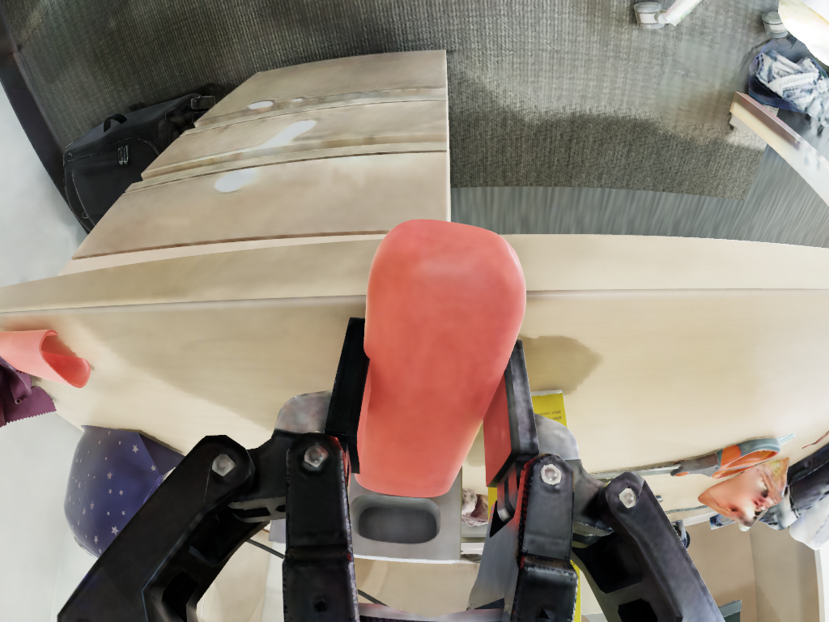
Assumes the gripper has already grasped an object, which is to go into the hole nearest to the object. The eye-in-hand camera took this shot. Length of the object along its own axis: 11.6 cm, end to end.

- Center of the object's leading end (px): (403, 473)
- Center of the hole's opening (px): (394, 519)
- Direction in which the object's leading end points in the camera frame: [-0.12, 0.73, 0.67]
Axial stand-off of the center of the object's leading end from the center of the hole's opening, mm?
Can't tell exactly from nearly end-on: about 7 to 27 mm. A look from the side would settle it.
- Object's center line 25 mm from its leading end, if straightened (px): (401, 456)
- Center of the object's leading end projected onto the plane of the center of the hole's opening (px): (404, 483)
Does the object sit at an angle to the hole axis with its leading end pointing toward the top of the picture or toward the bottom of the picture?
Down
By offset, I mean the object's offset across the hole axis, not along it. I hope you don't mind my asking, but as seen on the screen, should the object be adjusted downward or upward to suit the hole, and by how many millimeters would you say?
Downward, 17.8 mm
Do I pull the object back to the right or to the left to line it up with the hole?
left
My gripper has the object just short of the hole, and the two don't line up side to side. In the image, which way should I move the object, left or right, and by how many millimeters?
Left, 4.6 mm
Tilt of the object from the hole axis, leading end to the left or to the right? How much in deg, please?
Left, 7°
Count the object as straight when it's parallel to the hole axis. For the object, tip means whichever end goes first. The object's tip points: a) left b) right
a
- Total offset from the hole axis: 18.4 mm
